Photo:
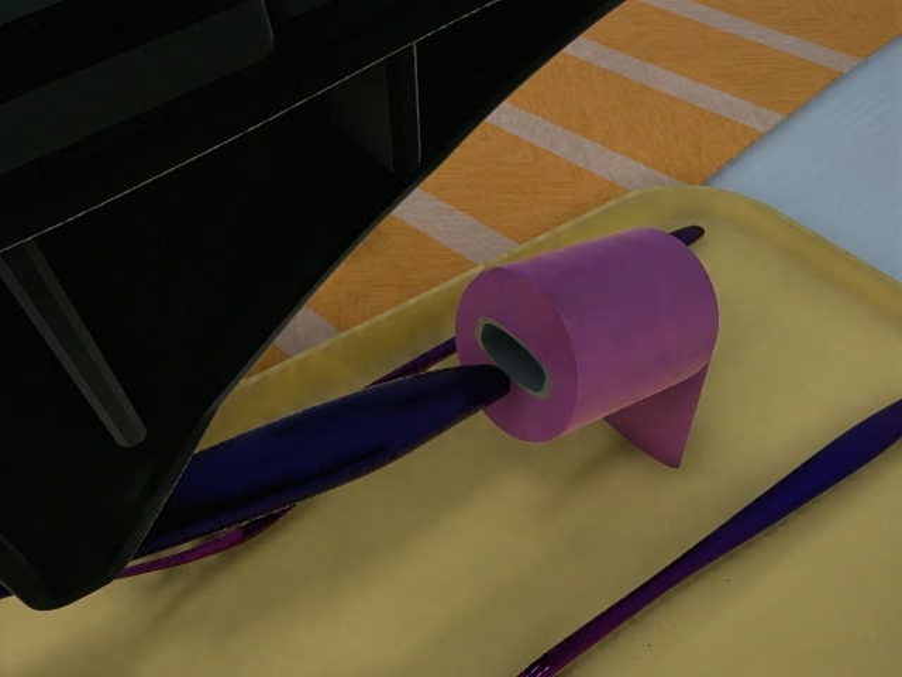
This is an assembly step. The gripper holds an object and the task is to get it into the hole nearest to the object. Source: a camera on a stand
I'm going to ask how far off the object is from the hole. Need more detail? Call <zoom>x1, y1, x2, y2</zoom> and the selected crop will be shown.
<zoom>190, 250, 560, 620</zoom>
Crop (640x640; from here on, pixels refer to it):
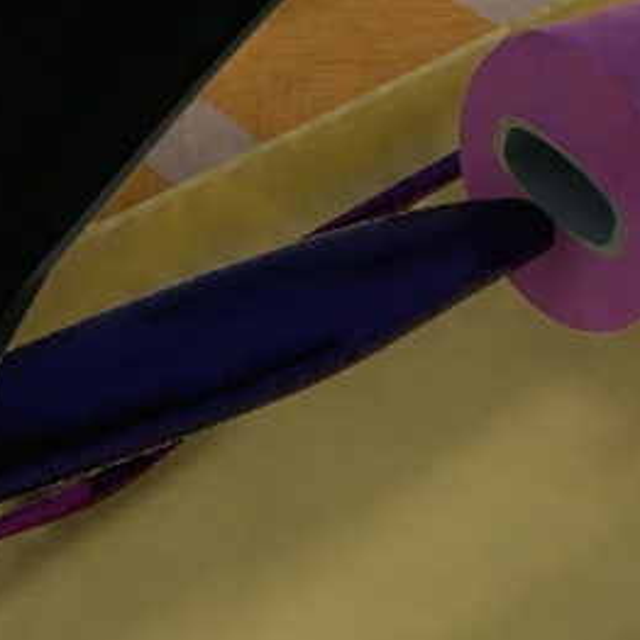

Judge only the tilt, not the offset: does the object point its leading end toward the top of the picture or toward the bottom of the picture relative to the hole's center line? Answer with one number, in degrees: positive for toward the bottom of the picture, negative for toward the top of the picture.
0

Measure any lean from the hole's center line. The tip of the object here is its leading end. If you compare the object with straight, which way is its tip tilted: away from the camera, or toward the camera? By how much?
Toward the camera, 3 degrees

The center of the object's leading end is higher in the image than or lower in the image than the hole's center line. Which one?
Lower

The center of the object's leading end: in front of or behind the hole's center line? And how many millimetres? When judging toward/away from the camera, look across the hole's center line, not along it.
3.6 mm behind

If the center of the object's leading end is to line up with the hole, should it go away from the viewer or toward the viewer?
Toward
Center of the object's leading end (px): [547, 217]
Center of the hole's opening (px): [557, 185]
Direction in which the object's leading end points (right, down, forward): [0.80, -0.27, 0.54]
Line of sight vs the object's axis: 55°

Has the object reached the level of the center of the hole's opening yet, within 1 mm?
Yes
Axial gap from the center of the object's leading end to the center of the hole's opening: 0.3 mm
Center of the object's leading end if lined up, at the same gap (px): [555, 186]
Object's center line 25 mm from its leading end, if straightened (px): [378, 281]
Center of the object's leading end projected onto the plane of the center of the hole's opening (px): [549, 217]
